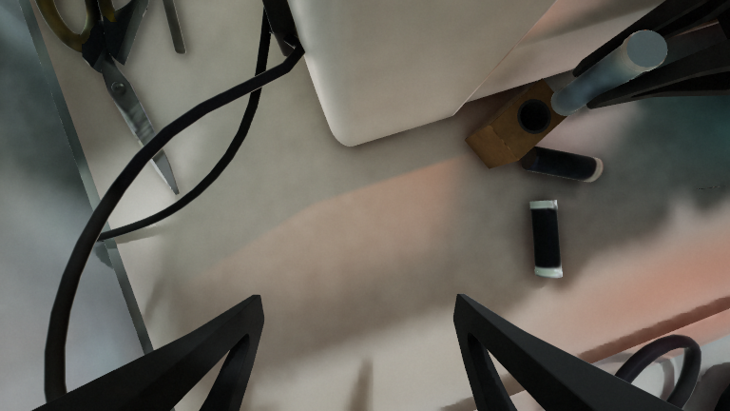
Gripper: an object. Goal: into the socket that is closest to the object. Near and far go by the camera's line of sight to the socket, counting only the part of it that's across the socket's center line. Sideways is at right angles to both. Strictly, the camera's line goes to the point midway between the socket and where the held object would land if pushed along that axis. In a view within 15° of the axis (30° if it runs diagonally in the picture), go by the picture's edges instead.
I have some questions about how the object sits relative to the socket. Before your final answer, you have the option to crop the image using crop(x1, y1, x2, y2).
crop(460, 0, 730, 270)
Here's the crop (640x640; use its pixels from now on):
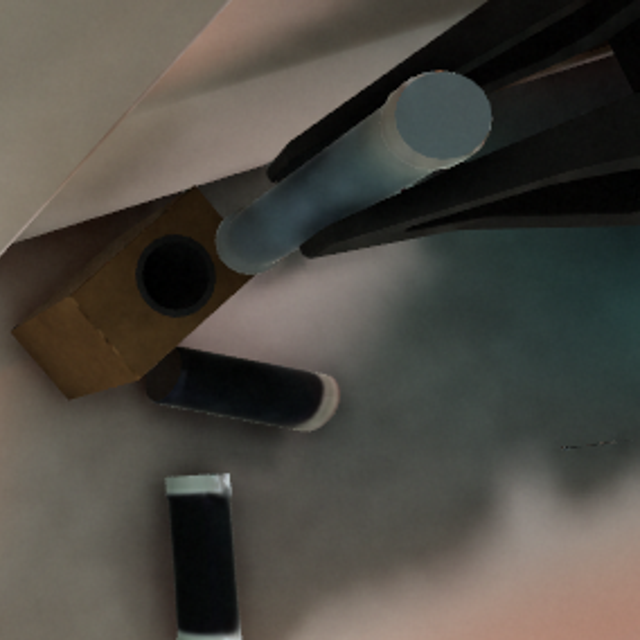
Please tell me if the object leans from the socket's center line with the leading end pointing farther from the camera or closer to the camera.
Farther
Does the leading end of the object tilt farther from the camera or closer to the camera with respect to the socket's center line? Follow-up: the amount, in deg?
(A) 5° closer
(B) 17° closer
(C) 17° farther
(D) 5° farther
D
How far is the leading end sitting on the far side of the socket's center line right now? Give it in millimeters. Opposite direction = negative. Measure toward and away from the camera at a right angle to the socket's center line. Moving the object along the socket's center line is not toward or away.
3.1
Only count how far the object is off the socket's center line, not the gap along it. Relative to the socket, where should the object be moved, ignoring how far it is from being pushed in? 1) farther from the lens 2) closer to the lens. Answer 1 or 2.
2
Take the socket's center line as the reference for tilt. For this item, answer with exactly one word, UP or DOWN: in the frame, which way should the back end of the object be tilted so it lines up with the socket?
DOWN
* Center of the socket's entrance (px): [175, 275]
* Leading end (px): [249, 242]
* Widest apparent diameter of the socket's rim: 68 px
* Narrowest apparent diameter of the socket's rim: 65 px
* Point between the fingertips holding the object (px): [292, 205]
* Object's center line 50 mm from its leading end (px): [441, 116]
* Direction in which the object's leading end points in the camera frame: [0.07, 0.05, 1.00]
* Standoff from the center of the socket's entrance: 22.5 mm
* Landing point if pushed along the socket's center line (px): [186, 273]
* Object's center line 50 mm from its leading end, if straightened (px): [479, 127]
